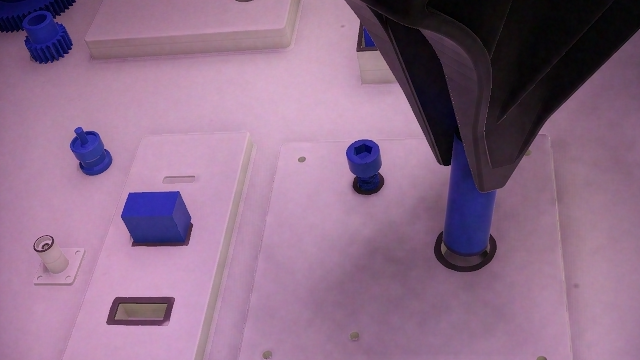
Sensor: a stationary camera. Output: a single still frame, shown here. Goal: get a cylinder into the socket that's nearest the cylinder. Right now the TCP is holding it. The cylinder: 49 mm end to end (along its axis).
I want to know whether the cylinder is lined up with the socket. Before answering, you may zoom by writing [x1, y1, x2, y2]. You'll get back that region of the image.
[390, 180, 520, 310]
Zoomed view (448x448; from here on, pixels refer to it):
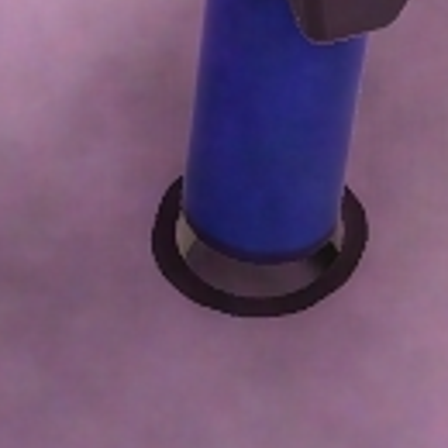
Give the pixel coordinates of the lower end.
[259, 210]
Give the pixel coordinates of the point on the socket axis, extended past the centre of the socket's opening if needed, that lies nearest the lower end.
[258, 209]
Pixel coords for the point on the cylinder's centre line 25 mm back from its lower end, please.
[284, 31]
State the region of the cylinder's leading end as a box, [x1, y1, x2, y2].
[181, 155, 338, 267]
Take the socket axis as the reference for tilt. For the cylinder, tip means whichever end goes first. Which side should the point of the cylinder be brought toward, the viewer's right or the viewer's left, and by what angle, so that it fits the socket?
The viewer's right, 8°
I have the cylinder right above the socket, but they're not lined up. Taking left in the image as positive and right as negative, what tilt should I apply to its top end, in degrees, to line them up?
8°
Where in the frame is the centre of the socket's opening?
[259, 230]
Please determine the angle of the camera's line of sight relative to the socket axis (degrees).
37°
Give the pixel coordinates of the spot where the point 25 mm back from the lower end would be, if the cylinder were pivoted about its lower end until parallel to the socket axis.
[250, 54]
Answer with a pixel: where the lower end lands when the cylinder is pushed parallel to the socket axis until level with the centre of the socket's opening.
[260, 231]
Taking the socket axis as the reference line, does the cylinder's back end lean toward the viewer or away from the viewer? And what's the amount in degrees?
away, 7°
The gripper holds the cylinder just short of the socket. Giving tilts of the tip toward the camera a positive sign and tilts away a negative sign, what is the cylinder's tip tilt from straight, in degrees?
+7°
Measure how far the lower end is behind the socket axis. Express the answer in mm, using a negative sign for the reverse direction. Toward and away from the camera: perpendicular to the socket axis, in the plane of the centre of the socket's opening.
0
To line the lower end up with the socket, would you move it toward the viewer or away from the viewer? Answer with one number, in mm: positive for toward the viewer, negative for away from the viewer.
0
